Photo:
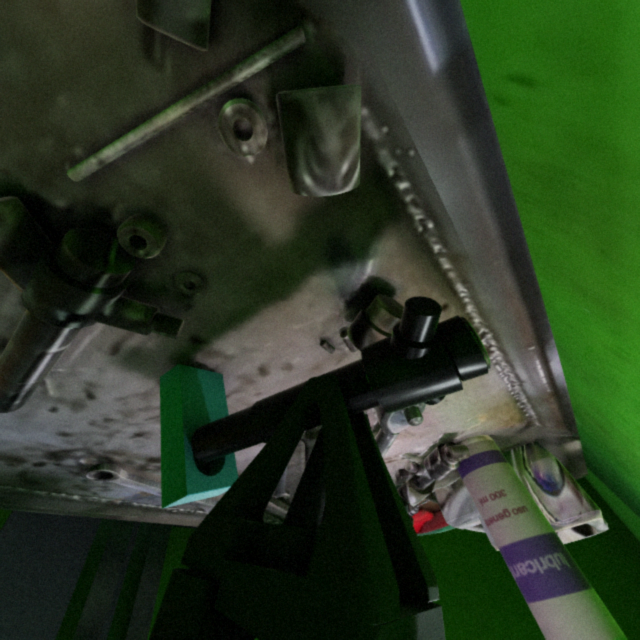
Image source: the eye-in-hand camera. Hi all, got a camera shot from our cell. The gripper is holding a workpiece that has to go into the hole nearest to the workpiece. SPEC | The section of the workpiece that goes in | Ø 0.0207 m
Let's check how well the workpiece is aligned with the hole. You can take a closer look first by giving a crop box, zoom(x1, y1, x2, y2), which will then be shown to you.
zoom(180, 340, 340, 500)
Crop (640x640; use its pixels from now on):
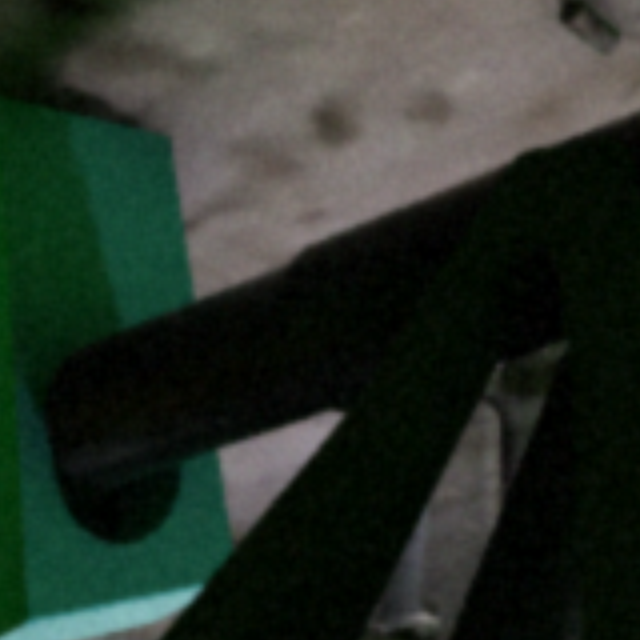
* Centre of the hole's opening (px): x=120, y=457
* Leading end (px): x=99, y=413
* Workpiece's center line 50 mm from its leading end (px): x=358, y=316
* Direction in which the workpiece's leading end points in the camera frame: [-0.86, 0.41, 0.31]
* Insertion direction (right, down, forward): [-0.81, 0.52, 0.27]
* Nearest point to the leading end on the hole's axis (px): x=129, y=452
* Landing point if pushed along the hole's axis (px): x=90, y=418
